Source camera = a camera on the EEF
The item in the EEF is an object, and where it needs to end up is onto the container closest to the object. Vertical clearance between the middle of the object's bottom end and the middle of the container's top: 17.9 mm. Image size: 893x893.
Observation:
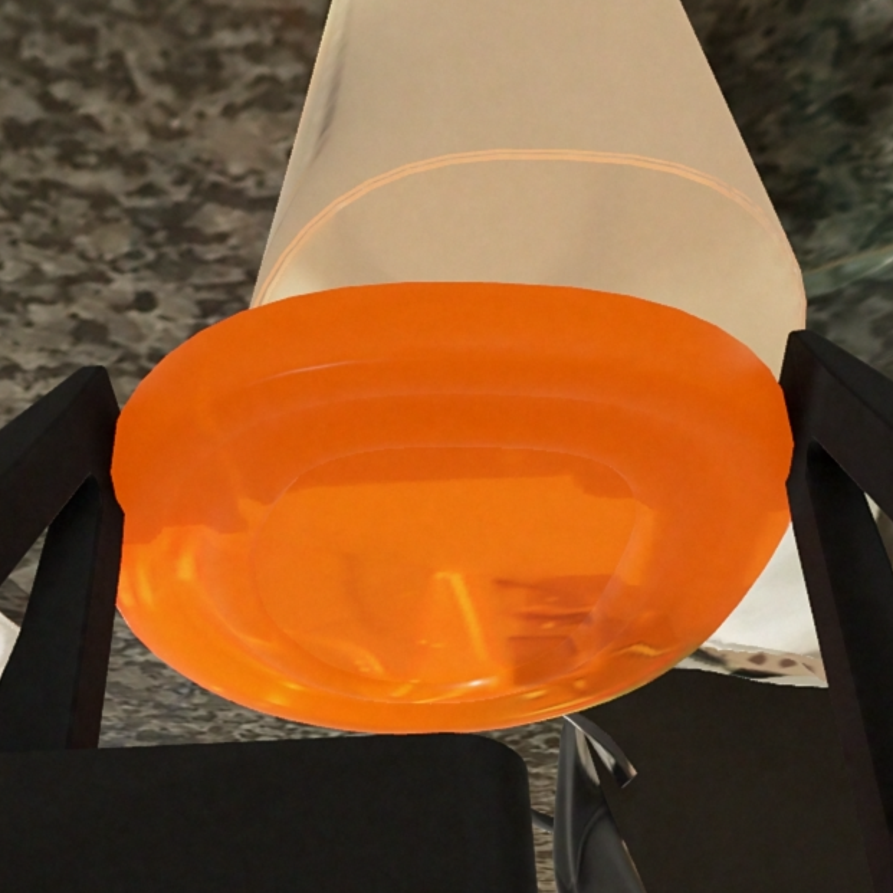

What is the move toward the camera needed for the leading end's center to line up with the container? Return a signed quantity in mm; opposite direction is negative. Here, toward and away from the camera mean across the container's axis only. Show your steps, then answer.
Leading end at [432, 546], container at [505, 453]
Gap along the axis ≈ 17.9 mm
Pushed straight on, it lands at [429, 460]
Its miss has a component of 3.0 px away from the camera
Scale that way ≈ 3.83 px/mm
Offset = 3.0 / 3.83 = 0.8 mm
Answer: +0.8
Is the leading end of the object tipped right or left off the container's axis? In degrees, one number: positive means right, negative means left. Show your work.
Leading end at [432, 546]
10 mm back along its center line: [434, 603]
If it were straight, that would be at [434, 598]
The difference has a component of 0.6 px left
At about 6.44 px/mm, that's 0.6 / 6.44 = 0.1 mm
Its rear end leans asin(0.1 / 10) = 1° that way, so its leading end points right
Answer: +1
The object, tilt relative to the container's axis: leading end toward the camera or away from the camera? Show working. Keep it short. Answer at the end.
If it were straight, the object would be seen about 54° from end-on
It's seen about 63° from end-on
Its rear end leans 63 - 54 = 9° away from the camera, so its leading end points toward the camera
Answer: Toward
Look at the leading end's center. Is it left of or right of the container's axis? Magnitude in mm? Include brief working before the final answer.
Leading end at [432, 546], container at [505, 453]
Gap along the axis ≈ 17.9 mm
Pushed straight on, it lands at [429, 460]
Its miss has a component of 75.6 px left
Scale that way ≈ 5.92 px/mm
Offset = 75.6 / 5.92 = 12.8 mm
Answer: Left, 12.8 mm
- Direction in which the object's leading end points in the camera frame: [-0.03, -0.87, 0.50]
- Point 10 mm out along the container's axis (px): [509, 499]
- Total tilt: 9°
